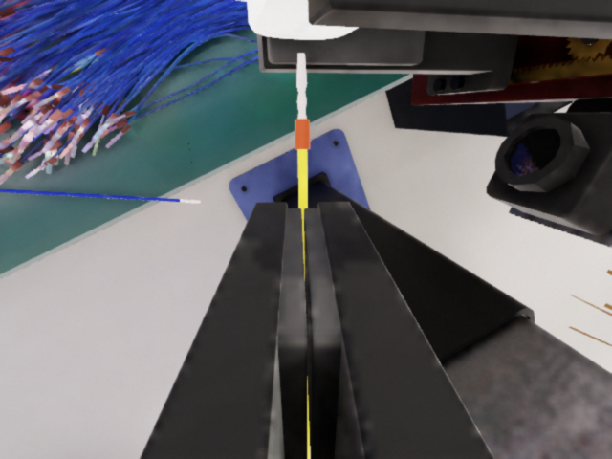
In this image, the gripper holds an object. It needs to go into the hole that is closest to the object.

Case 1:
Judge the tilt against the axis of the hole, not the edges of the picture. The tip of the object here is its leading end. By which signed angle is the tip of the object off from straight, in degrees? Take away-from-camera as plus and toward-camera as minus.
+9°
